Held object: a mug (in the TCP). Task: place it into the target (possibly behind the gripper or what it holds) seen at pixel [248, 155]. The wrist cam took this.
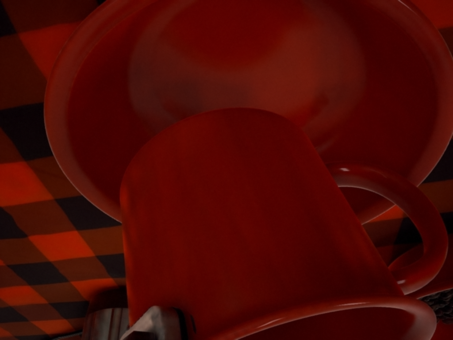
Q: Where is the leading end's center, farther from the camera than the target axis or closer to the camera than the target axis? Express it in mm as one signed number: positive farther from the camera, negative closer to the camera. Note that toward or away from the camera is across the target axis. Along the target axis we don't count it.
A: 3
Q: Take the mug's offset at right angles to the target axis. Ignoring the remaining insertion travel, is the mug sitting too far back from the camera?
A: Yes.
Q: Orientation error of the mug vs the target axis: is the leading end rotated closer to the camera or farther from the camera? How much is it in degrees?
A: Farther, 3°
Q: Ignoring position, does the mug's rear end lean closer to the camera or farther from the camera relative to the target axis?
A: Closer
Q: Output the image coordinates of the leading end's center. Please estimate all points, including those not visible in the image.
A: (218,181)
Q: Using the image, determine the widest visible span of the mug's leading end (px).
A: 192 px
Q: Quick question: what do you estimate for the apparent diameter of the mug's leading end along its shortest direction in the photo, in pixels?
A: 126 px
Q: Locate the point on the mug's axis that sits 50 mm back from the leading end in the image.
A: (254,291)
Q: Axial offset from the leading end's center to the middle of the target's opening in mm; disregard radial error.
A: 11 mm
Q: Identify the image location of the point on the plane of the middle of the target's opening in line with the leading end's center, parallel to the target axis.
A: (218,160)
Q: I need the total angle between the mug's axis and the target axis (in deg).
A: 14°
